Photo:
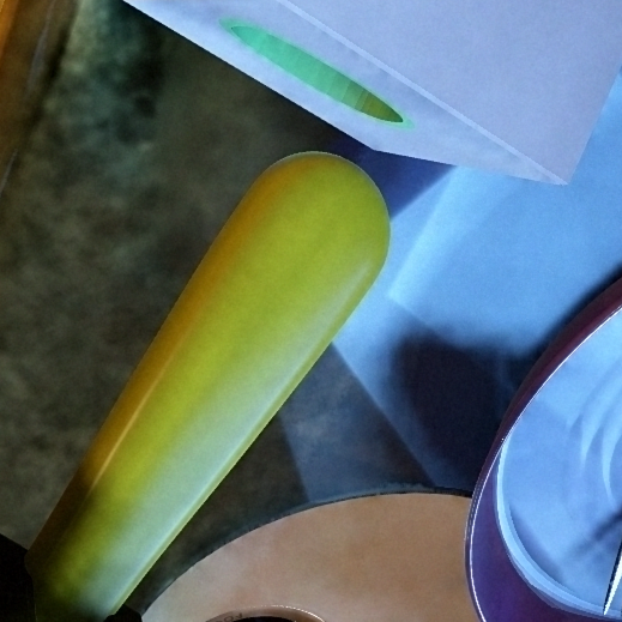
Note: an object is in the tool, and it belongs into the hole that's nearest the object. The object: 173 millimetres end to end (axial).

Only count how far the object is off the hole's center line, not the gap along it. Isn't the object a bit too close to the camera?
Yes
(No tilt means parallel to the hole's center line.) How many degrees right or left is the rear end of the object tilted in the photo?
10° left.
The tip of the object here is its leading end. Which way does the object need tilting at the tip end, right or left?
Left
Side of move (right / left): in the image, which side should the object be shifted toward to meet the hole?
Left
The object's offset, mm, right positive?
10 mm
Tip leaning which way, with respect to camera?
Away from the camera.
